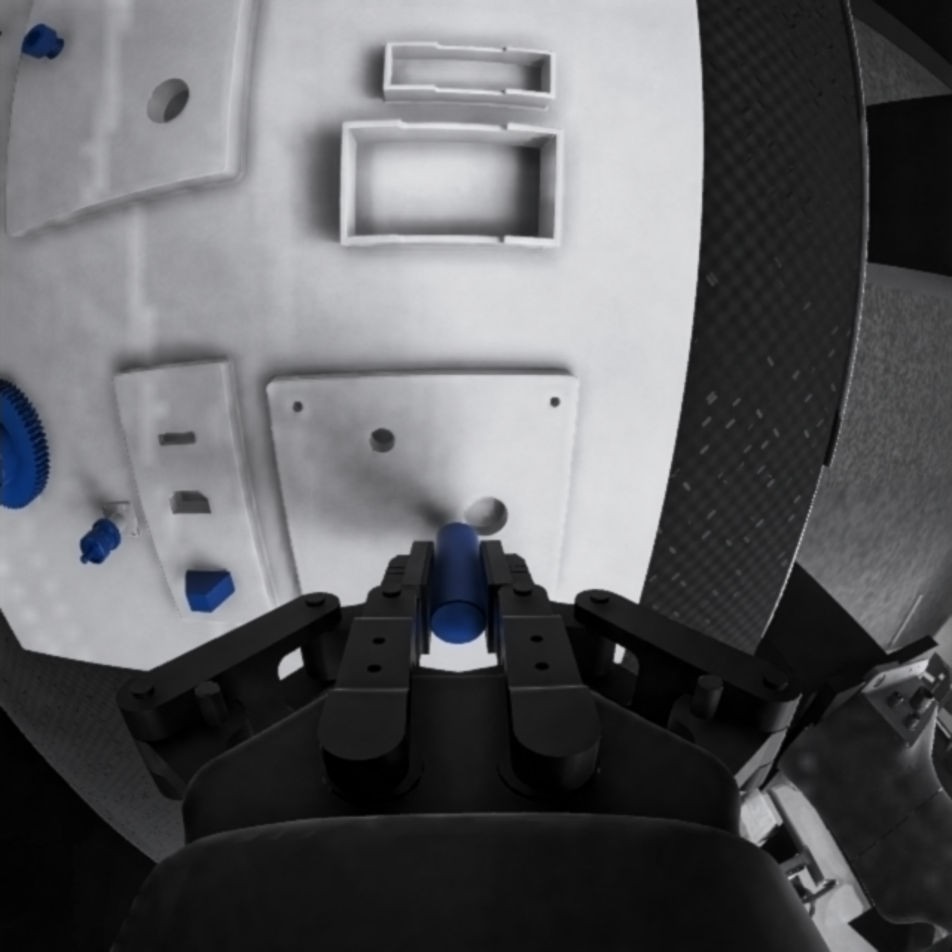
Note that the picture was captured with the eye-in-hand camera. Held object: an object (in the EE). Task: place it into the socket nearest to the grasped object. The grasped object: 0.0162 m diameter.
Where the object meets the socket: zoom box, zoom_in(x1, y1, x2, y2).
zoom_in(380, 470, 580, 670)
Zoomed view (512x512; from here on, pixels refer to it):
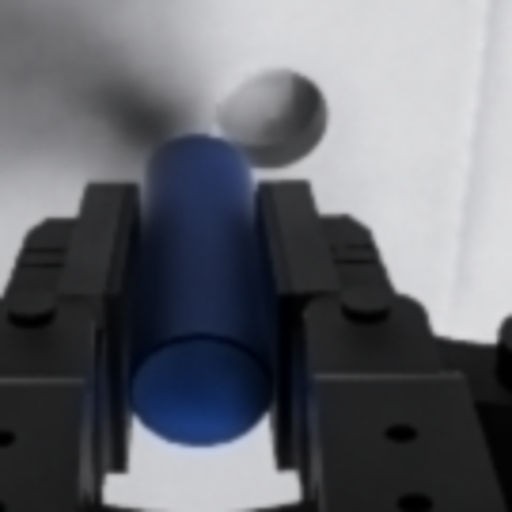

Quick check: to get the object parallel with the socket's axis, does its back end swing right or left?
right

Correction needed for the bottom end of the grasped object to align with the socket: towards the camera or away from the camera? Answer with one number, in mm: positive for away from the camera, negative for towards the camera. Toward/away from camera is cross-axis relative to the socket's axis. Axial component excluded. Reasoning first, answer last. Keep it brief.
Leading end at (198, 183), socket at (271, 120)
Gap along the axis ≈ 8.9 mm
Pushed straight in, it lands at (193, 151)
Its miss has a component of 13.8 px away from the camera
Scale that way ≈ 5.69 px/mm
Offset = 13.8 / 5.69 = 2.4 mm
=> -2.4

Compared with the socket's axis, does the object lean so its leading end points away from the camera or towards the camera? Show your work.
If it were straight, the object would be seen about 33° from end-on
It's seen about 29° from end-on
Its back end leans 33 - 29 = 4° towards the camera, so its leading end points away from the camera
=> away

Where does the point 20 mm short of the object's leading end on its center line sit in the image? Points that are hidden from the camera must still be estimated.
(198, 256)

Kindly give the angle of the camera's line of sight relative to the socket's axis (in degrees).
31

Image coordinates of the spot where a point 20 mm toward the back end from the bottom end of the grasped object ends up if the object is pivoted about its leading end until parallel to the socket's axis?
(210, 265)

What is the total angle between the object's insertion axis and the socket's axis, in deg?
6
